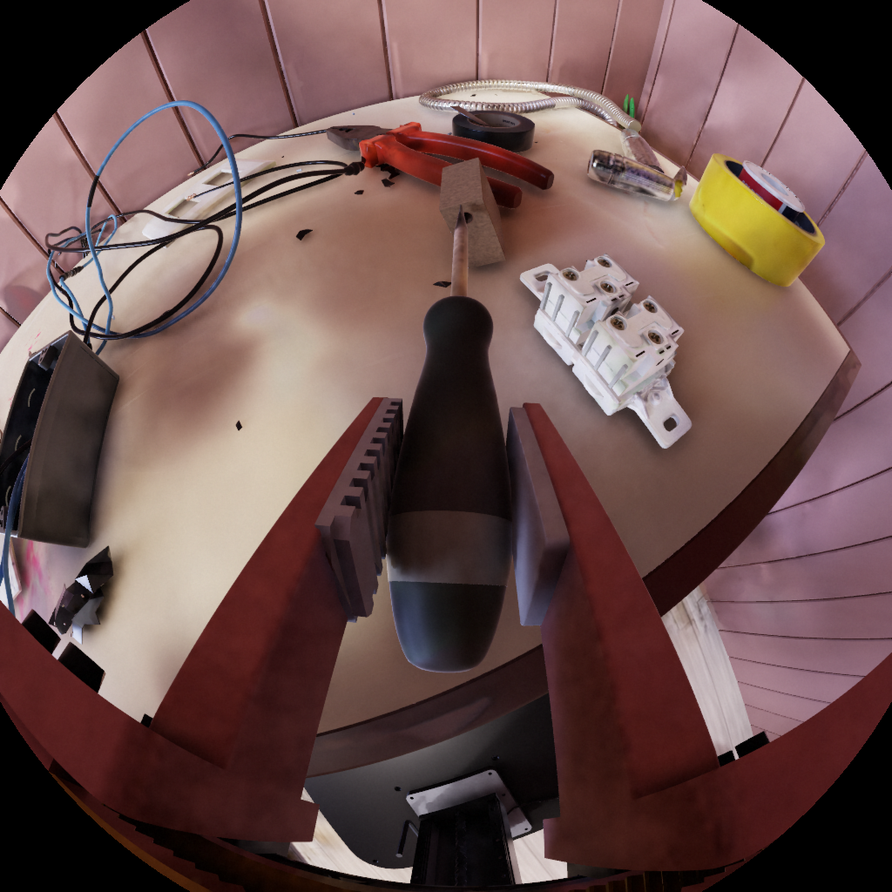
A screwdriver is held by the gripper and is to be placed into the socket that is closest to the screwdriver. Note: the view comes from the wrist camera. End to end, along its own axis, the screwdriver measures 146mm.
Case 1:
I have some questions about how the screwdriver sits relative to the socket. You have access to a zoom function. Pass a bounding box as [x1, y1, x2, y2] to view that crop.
[400, 160, 500, 260]
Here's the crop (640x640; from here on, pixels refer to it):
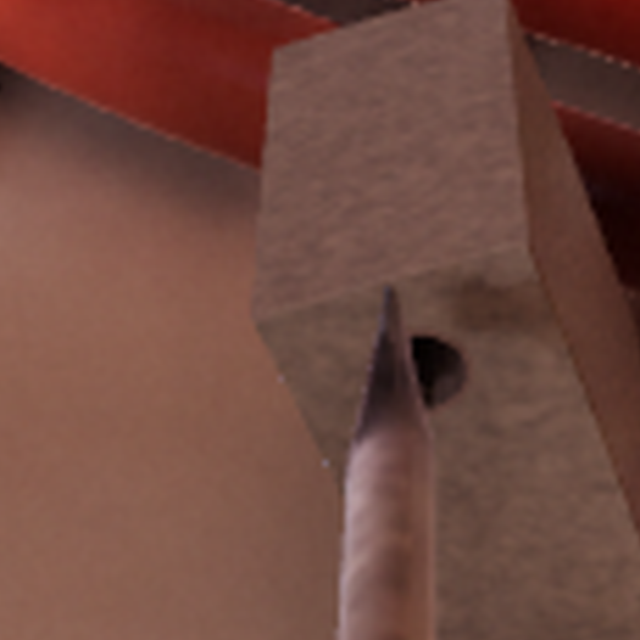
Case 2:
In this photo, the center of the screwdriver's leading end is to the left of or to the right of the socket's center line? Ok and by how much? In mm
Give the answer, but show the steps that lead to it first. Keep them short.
Leading end at [396, 310], socket at [420, 372]
Gap along the axis ≈ 2.9 mm
Pushed straight in, it lands at [396, 287]
Its miss has a component of 22.5 px to the left
Scale that way ≈ 15.88 px/mm
Offset = 22.5 / 15.88 = 1.4 mm
Answer: Left, 1.4 mm
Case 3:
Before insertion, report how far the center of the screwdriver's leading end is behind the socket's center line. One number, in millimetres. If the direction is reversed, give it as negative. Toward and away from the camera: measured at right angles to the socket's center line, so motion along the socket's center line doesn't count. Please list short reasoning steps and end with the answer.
Leading end at [396, 310], socket at [420, 372]
Gap along the axis ≈ 2.9 mm
Pushed straight in, it lands at [396, 287]
Its miss has a component of 84.8 px toward the viewer
Scale that way ≈ 12.56 px/mm
Offset = 84.8 / 12.56 = 6.8 mm
Answer: -6.8
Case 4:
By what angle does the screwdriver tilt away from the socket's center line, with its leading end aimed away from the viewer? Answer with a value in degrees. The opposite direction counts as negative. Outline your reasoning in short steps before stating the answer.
If it were straight, the screwdriver would be seen about 32° from end-on
It's seen about 27° from end-on
Its tail end leans 32 - 27 = 5° toward the viewer, so its leading end points away from the viewer
Answer: 5
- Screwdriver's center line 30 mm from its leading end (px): [389, 561]
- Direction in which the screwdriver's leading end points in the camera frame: [0.05, -0.91, 0.42]
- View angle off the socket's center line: 33°
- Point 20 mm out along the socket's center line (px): [423, 553]
